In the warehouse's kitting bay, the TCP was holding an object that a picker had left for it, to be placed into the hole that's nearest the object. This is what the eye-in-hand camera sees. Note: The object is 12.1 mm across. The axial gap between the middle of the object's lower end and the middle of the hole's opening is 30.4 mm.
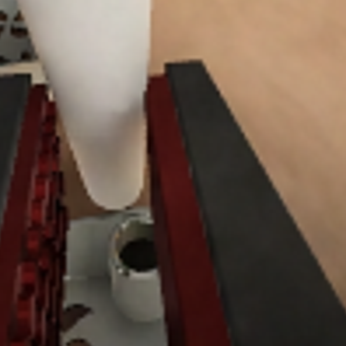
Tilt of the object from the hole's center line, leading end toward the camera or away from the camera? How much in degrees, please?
away, 20.7°
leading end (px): [114, 179]
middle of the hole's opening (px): [141, 245]
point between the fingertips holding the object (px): [105, 162]
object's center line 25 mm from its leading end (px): [109, 152]
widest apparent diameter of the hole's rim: 52 px
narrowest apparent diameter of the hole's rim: 49 px
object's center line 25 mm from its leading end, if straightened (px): [108, 105]
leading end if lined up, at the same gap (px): [139, 175]
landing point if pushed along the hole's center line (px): [119, 248]
